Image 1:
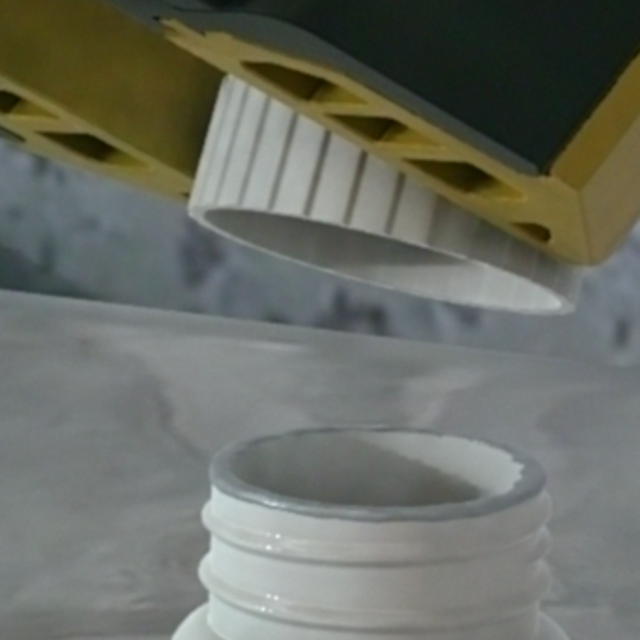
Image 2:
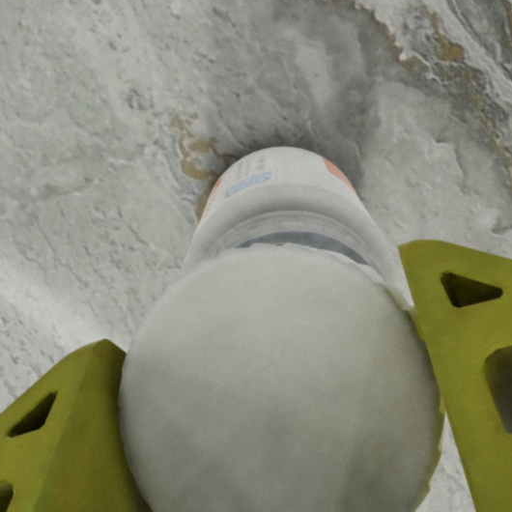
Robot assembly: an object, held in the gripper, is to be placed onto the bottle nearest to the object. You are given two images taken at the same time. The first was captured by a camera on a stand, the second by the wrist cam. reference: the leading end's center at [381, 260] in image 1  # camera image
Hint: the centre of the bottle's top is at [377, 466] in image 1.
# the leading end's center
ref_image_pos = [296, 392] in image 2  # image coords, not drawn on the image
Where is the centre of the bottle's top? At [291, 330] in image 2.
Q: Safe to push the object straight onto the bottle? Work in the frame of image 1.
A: No. Swing the object's back end 13° to the left and 21° toward the viewer, pivoting on its leading end. Then push it straight on.
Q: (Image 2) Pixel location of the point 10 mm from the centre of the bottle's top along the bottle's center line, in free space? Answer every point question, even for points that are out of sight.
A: [293, 355]
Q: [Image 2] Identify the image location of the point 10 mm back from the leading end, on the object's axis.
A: [279, 403]
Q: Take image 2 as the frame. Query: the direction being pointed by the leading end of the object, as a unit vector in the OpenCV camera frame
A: [0.26, 0.08, 0.96]
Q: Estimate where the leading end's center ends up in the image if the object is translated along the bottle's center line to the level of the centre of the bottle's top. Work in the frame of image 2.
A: [291, 331]
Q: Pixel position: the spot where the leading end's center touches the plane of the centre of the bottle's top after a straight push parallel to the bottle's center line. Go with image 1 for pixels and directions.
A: [375, 466]
